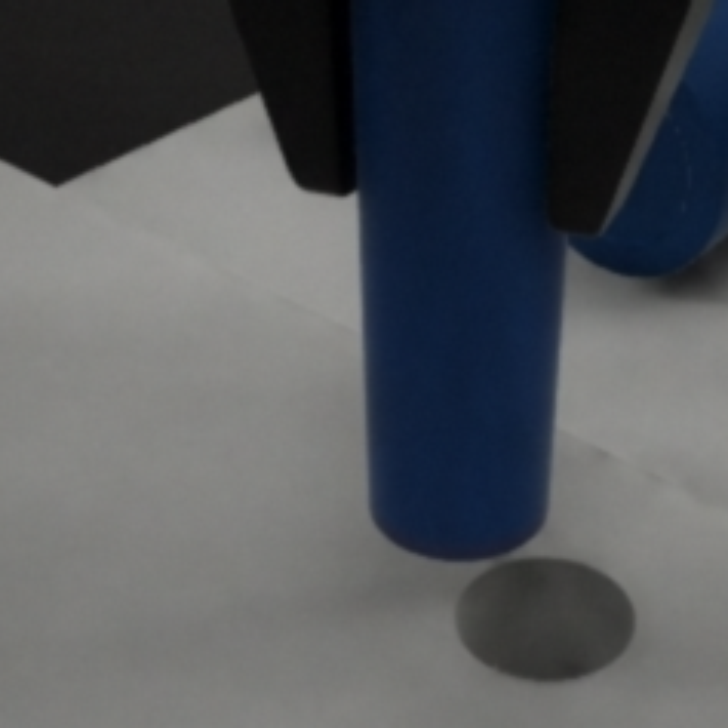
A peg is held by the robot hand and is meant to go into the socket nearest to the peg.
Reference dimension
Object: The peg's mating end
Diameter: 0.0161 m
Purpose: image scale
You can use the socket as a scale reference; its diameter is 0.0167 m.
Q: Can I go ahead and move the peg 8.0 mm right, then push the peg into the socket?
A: Yes. It's already straight, so go ahead.
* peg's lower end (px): (459, 505)
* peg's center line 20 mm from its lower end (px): (459, 313)
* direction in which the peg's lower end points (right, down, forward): [-0.03, 0.72, 0.70]
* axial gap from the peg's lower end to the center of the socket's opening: 12.8 mm
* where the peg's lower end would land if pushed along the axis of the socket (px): (459, 610)
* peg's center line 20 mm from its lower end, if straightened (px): (457, 310)
